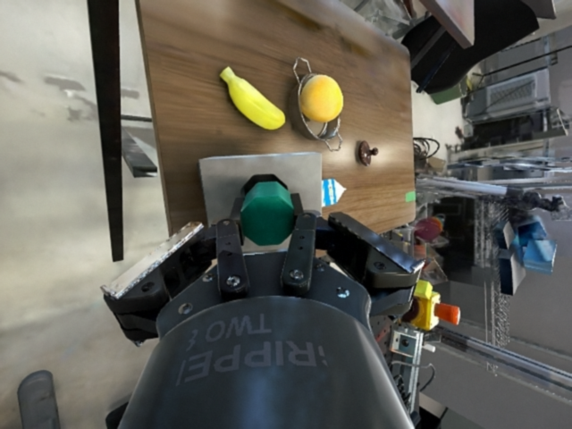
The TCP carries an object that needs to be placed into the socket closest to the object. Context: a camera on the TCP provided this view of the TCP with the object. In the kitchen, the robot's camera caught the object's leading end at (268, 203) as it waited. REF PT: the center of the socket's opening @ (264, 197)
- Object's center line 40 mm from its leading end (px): (268, 222)
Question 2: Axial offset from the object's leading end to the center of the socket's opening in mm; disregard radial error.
Can't tell exactly when looking along the axis: probably 0 to 12 mm. A look from the side would settle it.
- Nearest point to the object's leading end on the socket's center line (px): (264, 198)
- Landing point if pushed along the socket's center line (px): (268, 201)
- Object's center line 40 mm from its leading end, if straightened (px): (266, 216)
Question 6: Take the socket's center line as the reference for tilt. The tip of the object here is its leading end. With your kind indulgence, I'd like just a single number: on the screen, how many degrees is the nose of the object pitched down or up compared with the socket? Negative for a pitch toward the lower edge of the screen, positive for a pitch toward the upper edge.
+6°
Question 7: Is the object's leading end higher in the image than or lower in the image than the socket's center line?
Lower
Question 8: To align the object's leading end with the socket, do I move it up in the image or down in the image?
Up
